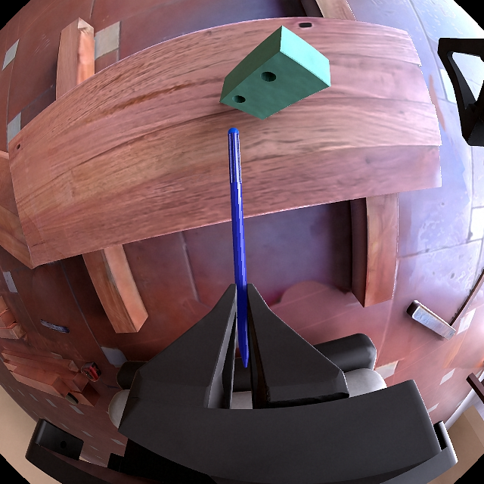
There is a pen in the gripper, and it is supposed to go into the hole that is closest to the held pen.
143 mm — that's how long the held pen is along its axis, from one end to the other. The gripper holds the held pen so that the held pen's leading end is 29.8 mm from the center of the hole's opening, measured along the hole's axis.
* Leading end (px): [233, 129]
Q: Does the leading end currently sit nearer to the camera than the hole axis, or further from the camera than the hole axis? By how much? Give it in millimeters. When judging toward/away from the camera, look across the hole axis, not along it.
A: Nearer, 7.5 mm
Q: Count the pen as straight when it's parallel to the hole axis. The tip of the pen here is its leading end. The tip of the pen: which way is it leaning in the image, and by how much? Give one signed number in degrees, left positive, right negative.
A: 10°
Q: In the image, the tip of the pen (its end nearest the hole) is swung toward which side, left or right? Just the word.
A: left
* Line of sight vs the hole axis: 55°
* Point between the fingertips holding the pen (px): [241, 292]
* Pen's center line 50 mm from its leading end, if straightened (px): [221, 207]
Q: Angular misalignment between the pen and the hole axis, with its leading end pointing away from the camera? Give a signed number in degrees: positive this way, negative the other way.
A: 7
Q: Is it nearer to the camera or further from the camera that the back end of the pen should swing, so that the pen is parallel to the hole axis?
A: Further
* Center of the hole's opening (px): [238, 99]
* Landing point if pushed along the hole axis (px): [239, 93]
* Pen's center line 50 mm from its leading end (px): [236, 206]
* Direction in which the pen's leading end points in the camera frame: [-0.05, -1.00, 0.08]
